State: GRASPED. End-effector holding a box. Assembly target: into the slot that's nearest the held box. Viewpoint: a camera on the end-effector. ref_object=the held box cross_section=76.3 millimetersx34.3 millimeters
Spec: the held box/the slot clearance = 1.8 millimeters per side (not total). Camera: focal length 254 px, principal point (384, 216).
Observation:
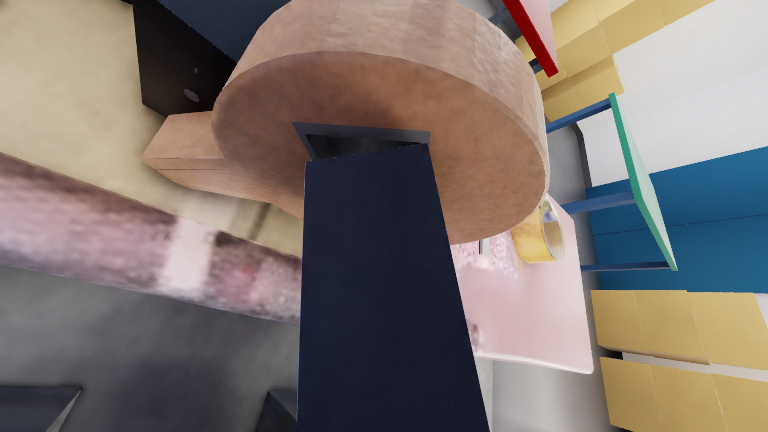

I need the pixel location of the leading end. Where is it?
(382, 209)
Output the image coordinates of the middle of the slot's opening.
(375, 198)
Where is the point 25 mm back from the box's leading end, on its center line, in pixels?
(388, 270)
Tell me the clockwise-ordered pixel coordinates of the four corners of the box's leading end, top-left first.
(304, 160), (428, 141), (421, 235), (359, 243)
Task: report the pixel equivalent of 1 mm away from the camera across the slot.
1.0
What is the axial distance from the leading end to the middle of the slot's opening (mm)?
9
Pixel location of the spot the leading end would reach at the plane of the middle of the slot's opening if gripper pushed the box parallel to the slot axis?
(385, 190)
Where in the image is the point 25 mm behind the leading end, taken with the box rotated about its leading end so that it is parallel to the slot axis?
(370, 270)
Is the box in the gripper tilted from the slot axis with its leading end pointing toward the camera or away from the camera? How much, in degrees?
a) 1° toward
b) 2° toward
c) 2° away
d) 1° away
c
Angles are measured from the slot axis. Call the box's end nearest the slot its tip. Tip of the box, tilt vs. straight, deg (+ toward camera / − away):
-2°
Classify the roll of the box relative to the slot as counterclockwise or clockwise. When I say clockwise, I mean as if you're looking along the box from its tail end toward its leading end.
counterclockwise
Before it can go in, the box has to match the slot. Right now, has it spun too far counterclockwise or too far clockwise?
counterclockwise
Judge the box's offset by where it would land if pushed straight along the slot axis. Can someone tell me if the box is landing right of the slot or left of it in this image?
It's landing right of it.
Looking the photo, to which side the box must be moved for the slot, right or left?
Left
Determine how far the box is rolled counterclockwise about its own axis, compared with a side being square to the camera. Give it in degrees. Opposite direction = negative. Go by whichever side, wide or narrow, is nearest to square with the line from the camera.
4
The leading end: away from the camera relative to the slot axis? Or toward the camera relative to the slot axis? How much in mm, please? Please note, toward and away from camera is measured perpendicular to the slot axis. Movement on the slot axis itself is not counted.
9 mm toward
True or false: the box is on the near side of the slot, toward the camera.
True
